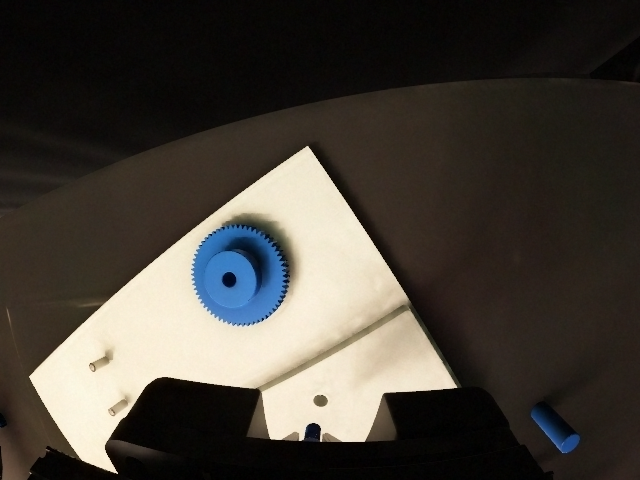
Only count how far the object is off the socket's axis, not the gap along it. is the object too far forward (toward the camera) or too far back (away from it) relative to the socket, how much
too far back, 1.7 mm

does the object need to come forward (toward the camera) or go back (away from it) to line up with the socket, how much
forward, 1.7 mm

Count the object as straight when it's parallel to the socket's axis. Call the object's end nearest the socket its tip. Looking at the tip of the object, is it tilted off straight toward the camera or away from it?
Away

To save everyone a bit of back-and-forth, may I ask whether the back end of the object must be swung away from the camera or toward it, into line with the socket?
Away
